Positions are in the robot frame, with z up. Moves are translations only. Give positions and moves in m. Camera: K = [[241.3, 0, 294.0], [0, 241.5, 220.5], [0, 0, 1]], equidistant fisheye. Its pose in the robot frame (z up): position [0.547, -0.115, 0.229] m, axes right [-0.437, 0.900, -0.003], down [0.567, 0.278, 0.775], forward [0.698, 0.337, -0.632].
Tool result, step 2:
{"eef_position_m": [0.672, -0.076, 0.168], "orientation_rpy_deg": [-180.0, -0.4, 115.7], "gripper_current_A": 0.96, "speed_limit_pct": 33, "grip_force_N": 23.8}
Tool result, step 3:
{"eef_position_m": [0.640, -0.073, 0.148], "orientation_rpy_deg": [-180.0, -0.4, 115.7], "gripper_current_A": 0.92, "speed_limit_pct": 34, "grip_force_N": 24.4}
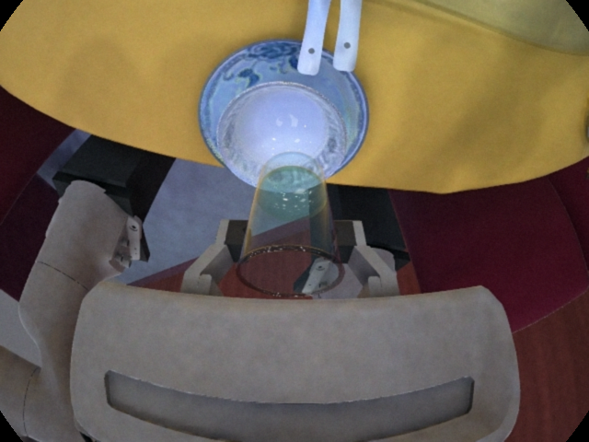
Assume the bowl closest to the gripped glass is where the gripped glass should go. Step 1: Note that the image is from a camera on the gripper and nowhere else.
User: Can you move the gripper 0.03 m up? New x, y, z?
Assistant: [0.640, -0.073, 0.178]
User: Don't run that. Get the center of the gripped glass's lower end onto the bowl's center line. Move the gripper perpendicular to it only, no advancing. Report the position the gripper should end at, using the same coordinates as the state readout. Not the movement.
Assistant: [0.654, -0.077, 0.148]
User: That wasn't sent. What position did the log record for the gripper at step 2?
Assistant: [0.672, -0.076, 0.168]
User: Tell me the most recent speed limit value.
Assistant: 34%
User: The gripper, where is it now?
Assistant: [0.640, -0.073, 0.148]
